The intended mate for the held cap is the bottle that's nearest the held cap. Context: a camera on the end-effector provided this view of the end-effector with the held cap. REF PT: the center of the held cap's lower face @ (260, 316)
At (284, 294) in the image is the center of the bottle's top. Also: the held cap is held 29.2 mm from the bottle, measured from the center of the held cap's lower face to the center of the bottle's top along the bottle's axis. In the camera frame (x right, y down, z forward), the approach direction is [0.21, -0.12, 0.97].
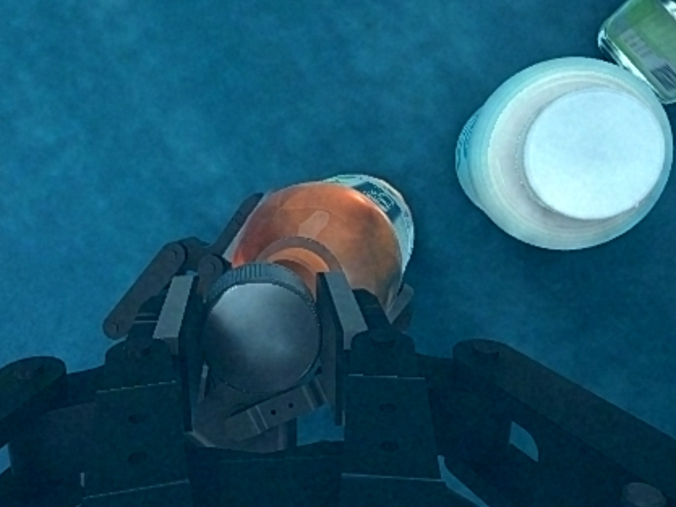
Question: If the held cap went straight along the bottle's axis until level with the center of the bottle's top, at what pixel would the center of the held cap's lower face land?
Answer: (285, 294)
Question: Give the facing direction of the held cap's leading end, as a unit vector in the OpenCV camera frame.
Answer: [-0.06, -0.19, 0.98]
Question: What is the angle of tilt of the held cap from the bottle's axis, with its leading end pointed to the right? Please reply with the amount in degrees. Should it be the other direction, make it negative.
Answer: -16
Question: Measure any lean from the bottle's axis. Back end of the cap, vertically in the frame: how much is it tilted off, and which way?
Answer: 4°, down
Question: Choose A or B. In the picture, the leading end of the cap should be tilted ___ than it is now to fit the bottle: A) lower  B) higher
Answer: A
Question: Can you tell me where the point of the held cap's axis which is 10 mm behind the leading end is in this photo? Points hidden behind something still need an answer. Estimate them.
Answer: (260, 329)
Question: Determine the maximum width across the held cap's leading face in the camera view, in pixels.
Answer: 114
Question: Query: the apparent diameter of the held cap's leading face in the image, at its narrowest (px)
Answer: 108
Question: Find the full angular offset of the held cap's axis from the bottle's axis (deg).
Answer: 16
